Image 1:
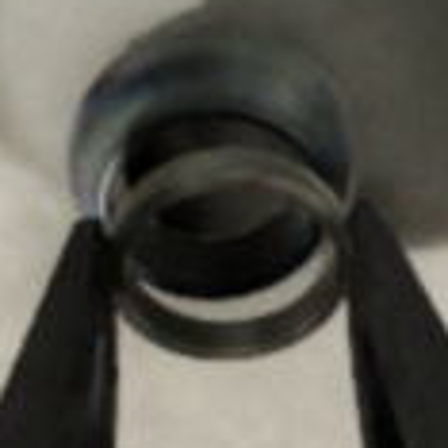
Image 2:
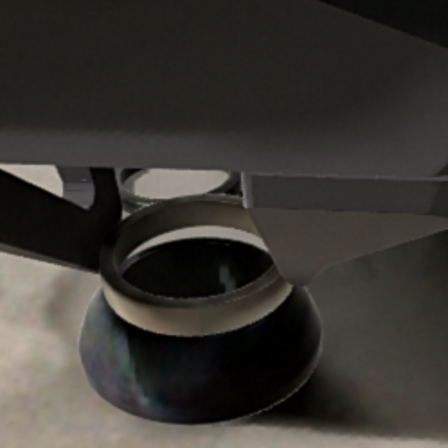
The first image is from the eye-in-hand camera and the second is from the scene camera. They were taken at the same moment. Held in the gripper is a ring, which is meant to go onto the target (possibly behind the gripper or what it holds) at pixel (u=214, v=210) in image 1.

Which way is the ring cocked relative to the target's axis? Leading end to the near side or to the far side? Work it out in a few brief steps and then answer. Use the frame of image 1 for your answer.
Leading end at x=230, y=247
10 mm back along its center line: x=232, y=296
If it were straight, that would be at x=232, y=292
The difference has a component of 4.1 px to the far side
At about 5.82 px/mm, that's 4.1 / 5.82 = 0.7 mm
Its back end leans asin(0.7 / 10) = 4° that way, so its leading end points to the near side
Final answer: near side
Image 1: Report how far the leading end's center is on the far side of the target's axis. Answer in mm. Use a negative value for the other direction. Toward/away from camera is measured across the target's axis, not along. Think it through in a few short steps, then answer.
Image 1: leading end at x=230, y=247, target at x=214, y=210
Image 2: leading end at x=199, y=272, target at x=195, y=282
Let g be the gap along the axis, d the offset away from image 1's camera, and s the offset to the right in image 1
s ≈ 2.0 mm
In image 1 it looks 5.5 mm out along the axis: 0.55 g + 0.83 d - 0.01 s = 5.5
In image 2 it looks 1.7 mm out along the axis: 0.84 g - 0.53 d - 0.15 s = 1.7
Solving: g = 4.6 mm, d = 3.6 mm
Final answer: 3.6
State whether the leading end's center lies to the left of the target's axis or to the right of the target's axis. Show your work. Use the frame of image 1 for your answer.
Leading end at x=230, y=247, target at x=214, y=210
Gap along the axis ≈ 4.7 mm
Pushed straight on, it lands at x=228, y=229
Its miss has a component of 13.3 px right
Scale that way ≈ 6.58 px/mm
Offset = 13.3 / 6.58 = 2.0 mm
Final answer: right
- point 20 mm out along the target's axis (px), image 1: x=217, y=298
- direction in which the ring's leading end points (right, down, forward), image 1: [-0.09, -0.52, 0.85]
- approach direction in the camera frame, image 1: [-0.09, -0.46, 0.88]
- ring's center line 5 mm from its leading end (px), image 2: x=197, y=250
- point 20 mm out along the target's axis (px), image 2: x=186, y=186
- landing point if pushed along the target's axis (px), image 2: x=201, y=294
